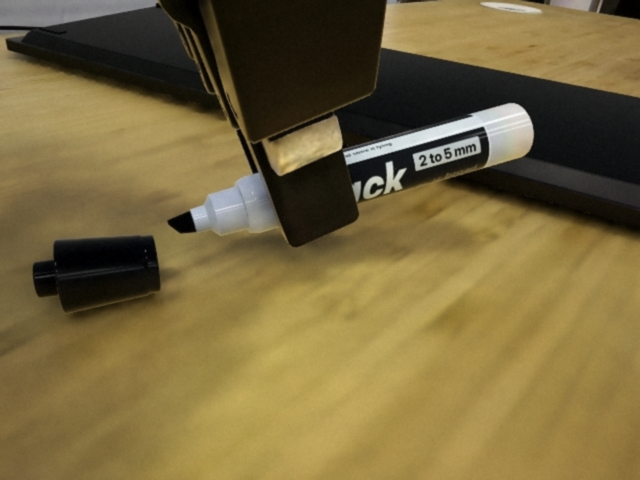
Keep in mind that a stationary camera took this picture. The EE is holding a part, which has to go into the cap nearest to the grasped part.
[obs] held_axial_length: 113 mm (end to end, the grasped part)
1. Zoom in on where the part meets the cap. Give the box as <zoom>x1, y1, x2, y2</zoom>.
<zoom>90, 140, 290, 340</zoom>
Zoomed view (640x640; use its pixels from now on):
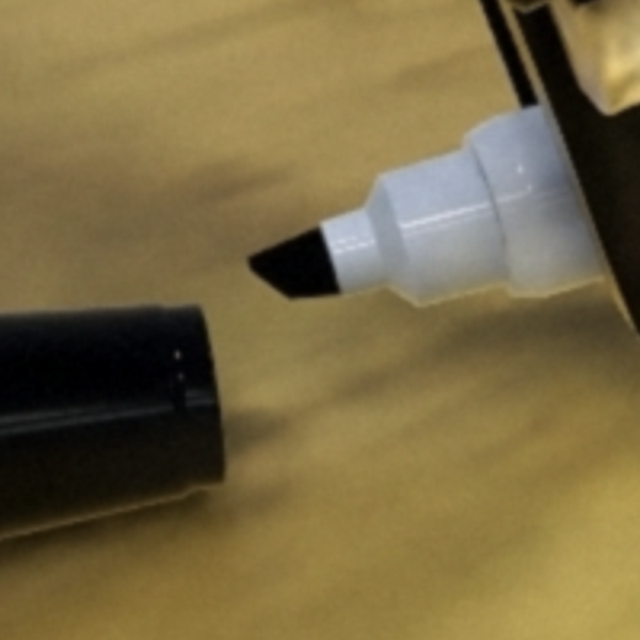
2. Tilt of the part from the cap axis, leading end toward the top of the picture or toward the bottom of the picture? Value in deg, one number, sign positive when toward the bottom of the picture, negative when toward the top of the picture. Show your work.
Leading end at (251, 275)
20 mm back along its center line: (476, 211)
If it were straight, that would be at (480, 248)
The difference has a component of 35.3 px toward the top of the picture
At about 11.21 px/mm, that's 35.3 / 11.21 = 3.1 mm
Its back end leans asin(3.1 / 20) = 9° that way, so its leading end points toward the bottom of the picture
Final answer: +9
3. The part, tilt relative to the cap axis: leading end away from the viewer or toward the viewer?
Away
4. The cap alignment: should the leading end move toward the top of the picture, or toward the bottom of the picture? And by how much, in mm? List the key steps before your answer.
Leading end at (251, 275), cap at (213, 393)
Gap along the axis ≈ 4.7 mm
Pushed straight in, it lands at (193, 282)
Its miss has a component of 112.9 px toward the top of the picture
Scale that way ≈ 11.99 px/mm
Offset = 112.9 / 11.99 = 9.4 mm
Final answer: 9.4 mm down
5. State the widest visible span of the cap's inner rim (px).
158
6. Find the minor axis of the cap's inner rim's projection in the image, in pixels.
9
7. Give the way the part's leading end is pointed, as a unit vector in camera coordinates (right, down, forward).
[-0.93, 0.29, -0.24]
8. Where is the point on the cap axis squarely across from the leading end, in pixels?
(272, 385)
